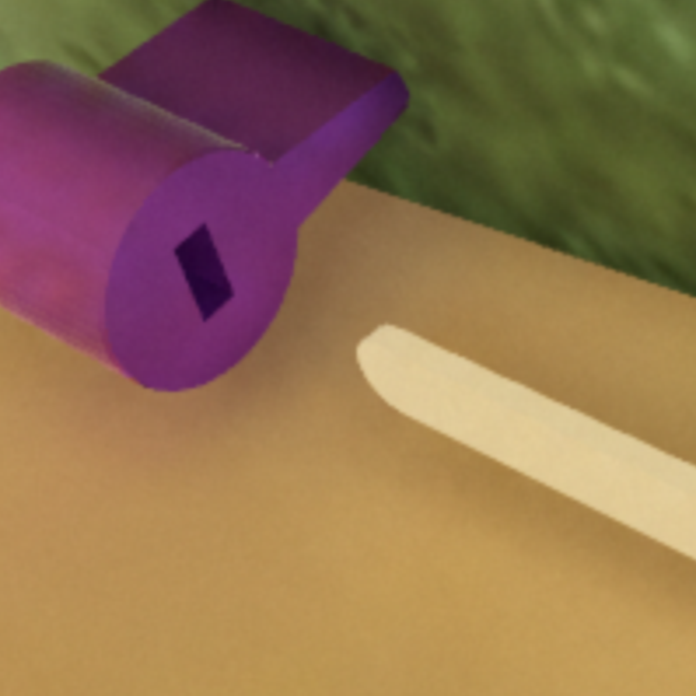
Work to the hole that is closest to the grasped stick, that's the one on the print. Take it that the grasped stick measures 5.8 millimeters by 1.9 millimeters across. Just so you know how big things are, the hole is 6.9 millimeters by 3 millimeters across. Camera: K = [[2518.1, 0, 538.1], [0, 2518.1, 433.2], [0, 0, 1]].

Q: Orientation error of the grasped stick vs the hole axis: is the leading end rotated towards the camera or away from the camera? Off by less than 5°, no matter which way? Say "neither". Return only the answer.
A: Away
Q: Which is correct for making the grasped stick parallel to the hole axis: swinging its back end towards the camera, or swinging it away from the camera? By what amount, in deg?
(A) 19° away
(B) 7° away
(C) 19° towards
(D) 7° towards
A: B
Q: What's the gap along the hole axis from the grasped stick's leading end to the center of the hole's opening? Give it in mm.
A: 12.9 mm
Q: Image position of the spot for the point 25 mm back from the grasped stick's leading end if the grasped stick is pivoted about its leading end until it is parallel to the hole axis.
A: (663, 505)
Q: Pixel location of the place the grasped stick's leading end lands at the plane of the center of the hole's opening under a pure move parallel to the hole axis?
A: (236, 287)
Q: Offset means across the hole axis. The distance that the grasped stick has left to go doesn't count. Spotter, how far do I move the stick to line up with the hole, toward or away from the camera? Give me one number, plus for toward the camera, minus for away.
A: +3.6 mm
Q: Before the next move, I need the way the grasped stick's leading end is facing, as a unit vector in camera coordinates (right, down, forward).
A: [-0.69, -0.33, 0.64]
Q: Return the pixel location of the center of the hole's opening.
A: (204, 272)
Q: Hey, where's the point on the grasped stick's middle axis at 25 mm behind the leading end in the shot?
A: (642, 487)
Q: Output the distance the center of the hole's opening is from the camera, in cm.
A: 17.1 cm
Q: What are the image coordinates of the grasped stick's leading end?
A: (369, 355)
